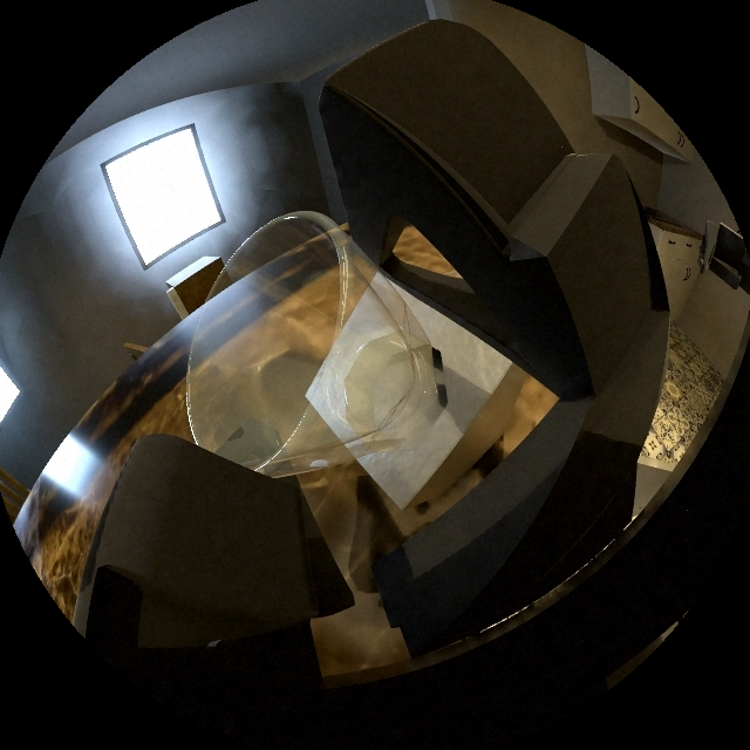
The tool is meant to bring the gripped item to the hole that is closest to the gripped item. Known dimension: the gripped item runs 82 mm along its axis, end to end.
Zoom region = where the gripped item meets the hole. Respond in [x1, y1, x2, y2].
[180, 170, 630, 620]
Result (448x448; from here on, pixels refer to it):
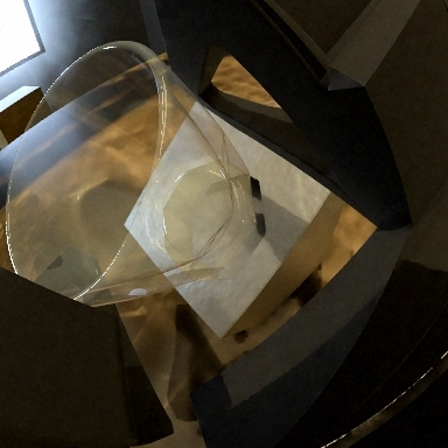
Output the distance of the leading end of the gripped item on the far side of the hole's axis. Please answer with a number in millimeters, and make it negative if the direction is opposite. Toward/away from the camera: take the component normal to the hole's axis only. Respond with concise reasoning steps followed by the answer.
Leading end at (200, 211), hole at (207, 219)
Gap along the axis ≈ 16.4 mm
Pushed straight in, it lands at (217, 216)
Its miss has a component of 8.4 px nearer to the camera
Scale that way ≈ 1.47 px/mm
Offset = 8.4 / 1.47 = 5.7 mm
So: -5.7
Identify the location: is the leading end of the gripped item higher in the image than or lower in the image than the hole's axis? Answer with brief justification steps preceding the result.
Leading end at (200, 211), hole at (207, 219)
Gap along the axis ≈ 16.4 mm
Pushed straight in, it lands at (217, 216)
Its miss has a component of 4.7 px toward the top of the picture
Scale that way ≈ 1.78 px/mm
Offset = 4.7 / 1.78 = 2.6 mm
So: higher
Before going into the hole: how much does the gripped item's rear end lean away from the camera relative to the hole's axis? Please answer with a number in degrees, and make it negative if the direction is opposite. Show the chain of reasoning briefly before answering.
If it were straight, the gripped item would be seen about 37° from end-on
It's seen about 31° from end-on
Its rear end leans 37 - 31 = 6° nearer to the camera, so its leading end points further from the camera
So: -6
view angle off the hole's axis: 35°
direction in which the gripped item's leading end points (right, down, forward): [0.51, 0.19, 0.84]
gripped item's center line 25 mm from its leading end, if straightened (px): (166, 201)
